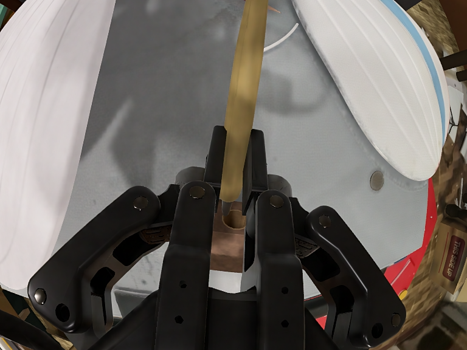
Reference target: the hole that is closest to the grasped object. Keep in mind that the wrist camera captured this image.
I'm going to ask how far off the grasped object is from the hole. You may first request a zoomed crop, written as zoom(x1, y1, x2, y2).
zoom(170, 120, 290, 240)
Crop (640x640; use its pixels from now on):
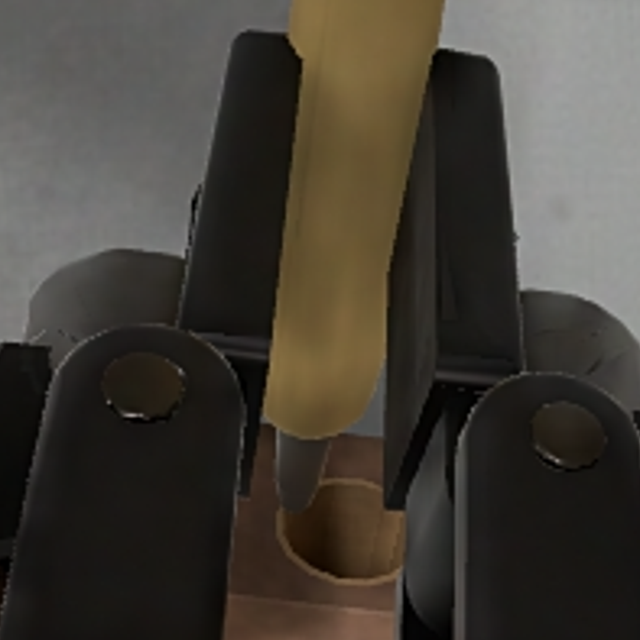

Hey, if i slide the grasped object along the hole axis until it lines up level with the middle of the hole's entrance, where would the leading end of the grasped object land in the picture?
(293, 509)

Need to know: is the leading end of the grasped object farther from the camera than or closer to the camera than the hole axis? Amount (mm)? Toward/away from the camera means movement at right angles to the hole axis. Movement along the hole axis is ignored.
farther, 2 mm

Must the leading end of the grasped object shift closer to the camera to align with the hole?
yes

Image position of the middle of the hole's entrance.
(350, 529)

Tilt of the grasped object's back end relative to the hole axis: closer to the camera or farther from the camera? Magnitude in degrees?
closer, 5 degrees

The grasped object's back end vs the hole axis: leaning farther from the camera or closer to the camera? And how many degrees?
closer, 5 degrees

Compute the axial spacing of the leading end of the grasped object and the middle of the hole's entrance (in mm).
1 mm

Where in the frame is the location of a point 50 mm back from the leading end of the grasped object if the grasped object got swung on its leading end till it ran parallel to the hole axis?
(345, 149)

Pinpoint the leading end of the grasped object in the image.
(294, 503)

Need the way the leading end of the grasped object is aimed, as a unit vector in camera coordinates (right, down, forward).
[-0.12, 0.78, 0.62]

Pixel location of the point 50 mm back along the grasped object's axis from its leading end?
(342, 169)
